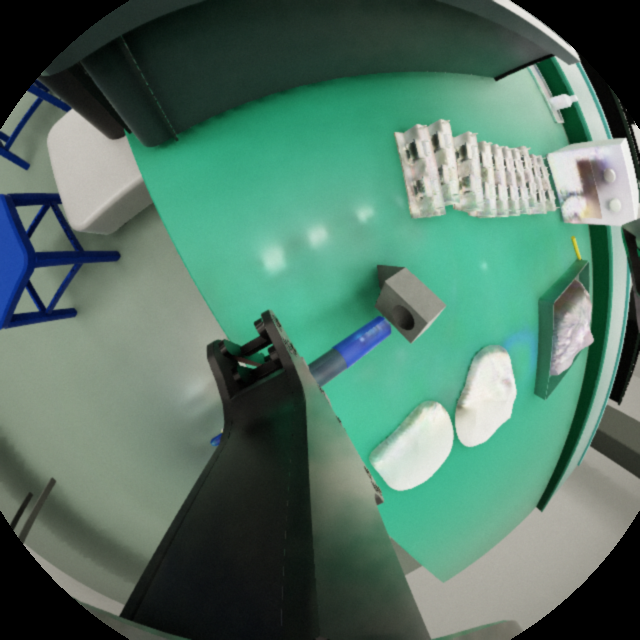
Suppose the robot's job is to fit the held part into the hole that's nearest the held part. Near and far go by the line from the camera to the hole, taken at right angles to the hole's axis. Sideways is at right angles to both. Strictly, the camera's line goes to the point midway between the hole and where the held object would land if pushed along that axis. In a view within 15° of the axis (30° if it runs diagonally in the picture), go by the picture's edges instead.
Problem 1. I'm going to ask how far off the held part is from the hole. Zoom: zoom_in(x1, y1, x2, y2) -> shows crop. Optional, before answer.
zoom_in(320, 290, 450, 420)
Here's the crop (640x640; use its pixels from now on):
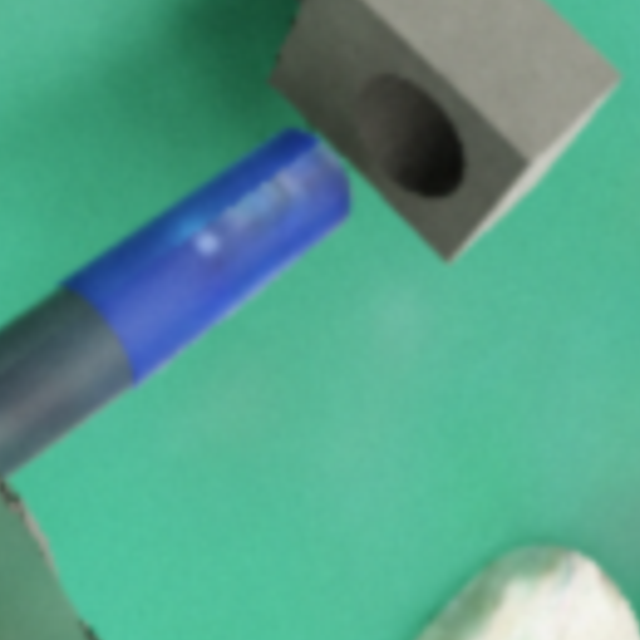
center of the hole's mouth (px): (407, 136)
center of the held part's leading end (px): (315, 172)
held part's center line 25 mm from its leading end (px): (190, 266)
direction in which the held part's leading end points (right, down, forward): [0.79, -0.51, 0.34]
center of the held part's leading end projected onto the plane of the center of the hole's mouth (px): (357, 139)

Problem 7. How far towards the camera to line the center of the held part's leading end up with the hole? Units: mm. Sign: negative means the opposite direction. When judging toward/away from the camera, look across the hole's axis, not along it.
+10.5

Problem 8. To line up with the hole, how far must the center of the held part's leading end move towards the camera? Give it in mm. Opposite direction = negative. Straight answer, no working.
+10.5

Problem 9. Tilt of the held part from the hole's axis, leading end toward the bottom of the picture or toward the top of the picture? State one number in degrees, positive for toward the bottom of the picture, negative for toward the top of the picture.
+0.8
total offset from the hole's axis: 11.3 mm
